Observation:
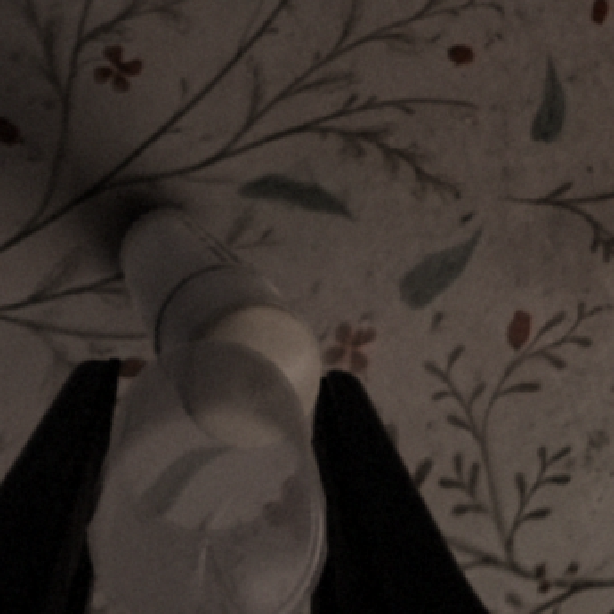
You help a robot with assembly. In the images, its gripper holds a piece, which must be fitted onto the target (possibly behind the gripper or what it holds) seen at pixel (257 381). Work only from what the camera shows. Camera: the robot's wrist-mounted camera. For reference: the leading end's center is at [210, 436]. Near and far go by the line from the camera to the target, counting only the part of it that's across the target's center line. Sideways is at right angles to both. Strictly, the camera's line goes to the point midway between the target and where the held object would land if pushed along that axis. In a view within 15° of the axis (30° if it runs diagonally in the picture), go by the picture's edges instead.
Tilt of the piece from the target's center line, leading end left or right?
Right
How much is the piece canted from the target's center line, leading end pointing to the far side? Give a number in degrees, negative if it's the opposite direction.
9
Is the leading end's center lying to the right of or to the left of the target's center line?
Left
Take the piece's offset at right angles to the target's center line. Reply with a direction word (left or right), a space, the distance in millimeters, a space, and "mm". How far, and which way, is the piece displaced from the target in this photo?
left 9.7 mm
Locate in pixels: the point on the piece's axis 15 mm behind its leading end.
[209, 488]
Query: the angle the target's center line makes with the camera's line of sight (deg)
26 degrees
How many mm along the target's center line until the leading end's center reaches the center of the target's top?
12.5 mm
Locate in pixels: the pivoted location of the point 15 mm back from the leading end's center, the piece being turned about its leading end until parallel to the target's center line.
[237, 493]
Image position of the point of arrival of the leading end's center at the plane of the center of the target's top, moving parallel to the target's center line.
[193, 400]
